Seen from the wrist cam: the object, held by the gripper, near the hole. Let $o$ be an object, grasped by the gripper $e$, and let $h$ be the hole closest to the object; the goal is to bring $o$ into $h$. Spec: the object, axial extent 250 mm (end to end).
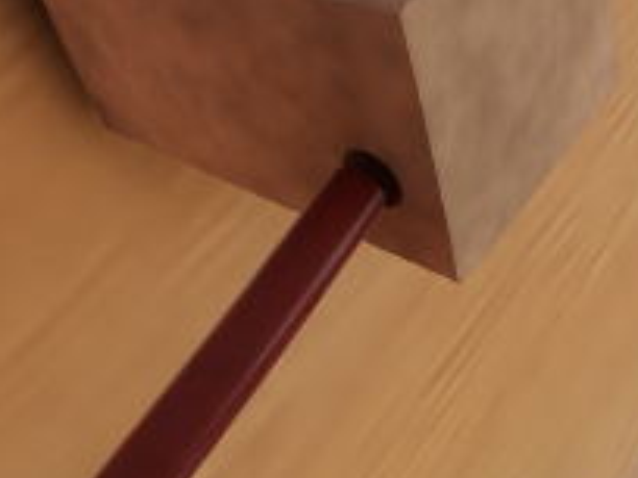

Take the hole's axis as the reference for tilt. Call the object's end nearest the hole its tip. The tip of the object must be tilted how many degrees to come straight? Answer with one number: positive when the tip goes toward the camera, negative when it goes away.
+7°
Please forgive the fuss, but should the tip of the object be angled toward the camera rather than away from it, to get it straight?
Yes
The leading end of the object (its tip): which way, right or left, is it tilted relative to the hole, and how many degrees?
Left, 7°
